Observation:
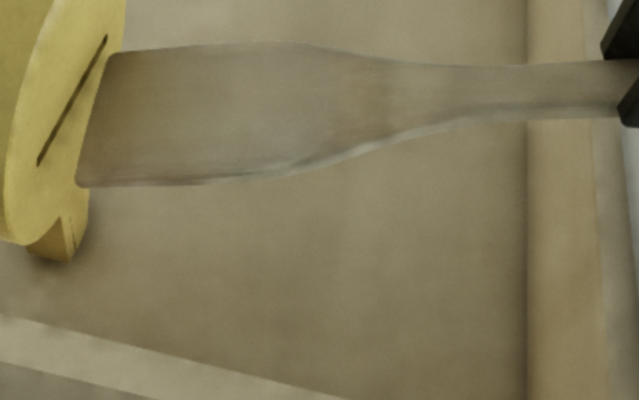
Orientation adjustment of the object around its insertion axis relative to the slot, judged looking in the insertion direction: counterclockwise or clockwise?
clockwise

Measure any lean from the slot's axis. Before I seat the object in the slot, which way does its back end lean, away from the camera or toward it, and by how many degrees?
Toward the camera, by 8 degrees.

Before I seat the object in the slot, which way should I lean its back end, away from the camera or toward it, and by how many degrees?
Away from the camera, by 8 degrees.

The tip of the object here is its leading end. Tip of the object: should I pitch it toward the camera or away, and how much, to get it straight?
Toward, 8°

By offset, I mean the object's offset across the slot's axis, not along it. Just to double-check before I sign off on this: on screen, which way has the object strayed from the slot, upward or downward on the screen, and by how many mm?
Downward, 5 mm

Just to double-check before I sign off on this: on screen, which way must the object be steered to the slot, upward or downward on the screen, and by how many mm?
Upward, 5 mm

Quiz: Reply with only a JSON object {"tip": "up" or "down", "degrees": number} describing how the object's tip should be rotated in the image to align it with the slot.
{"tip": "up", "degrees": 18}

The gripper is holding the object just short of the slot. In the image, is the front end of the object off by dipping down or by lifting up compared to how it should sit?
down

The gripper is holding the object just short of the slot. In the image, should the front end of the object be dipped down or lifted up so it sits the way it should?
up
